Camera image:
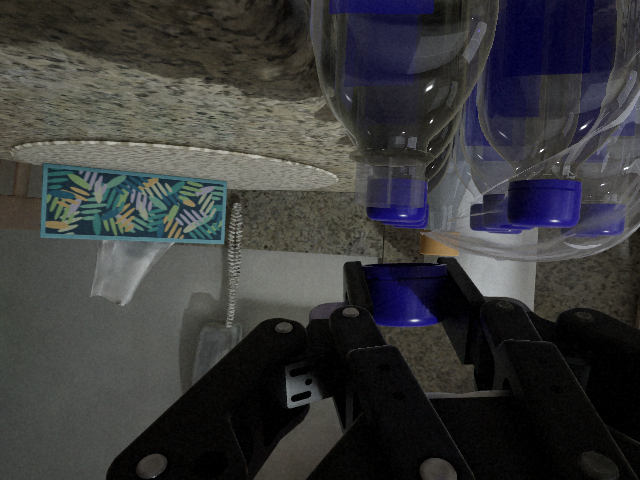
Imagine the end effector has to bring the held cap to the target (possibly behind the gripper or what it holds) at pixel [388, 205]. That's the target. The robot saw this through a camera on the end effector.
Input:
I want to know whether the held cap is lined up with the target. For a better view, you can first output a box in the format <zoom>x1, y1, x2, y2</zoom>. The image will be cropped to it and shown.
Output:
<zoom>320, 150, 540, 370</zoom>
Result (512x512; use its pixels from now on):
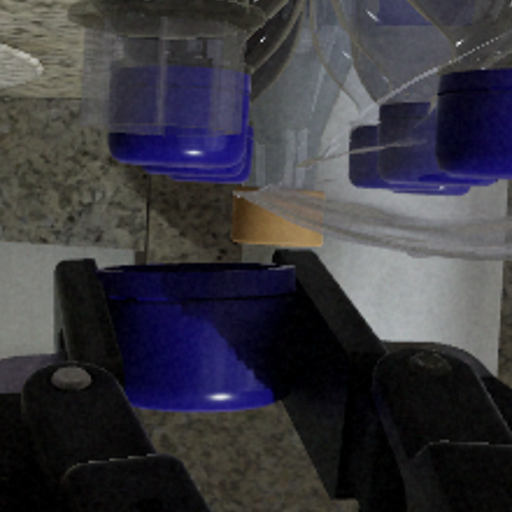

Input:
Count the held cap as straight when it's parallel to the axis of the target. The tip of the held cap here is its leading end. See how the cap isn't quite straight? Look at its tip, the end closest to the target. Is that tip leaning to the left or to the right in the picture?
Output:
Left

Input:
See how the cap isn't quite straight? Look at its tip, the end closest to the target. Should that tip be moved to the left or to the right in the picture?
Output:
Right

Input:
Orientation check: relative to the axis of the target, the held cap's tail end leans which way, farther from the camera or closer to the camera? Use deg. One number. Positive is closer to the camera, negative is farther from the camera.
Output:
1

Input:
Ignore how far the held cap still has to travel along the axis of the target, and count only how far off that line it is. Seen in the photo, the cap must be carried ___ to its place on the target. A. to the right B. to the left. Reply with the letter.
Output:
B

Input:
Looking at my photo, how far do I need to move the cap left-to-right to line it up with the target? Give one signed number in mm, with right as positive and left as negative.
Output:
-6.1 mm

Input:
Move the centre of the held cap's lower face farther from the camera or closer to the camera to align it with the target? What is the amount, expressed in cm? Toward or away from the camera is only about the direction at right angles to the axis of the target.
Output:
Hard to tell from this view: probably between 0.20 cm farther and 2.40 cm farther. A closer look or another angle would help.
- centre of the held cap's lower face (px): (191, 267)
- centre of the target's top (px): (159, 130)
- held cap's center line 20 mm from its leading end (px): (194, 398)
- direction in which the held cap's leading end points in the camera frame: [-0.02, -1.00, 0.01]
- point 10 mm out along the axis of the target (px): (156, 191)
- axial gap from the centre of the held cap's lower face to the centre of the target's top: 2.14 cm
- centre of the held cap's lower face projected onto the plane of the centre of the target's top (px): (199, 127)
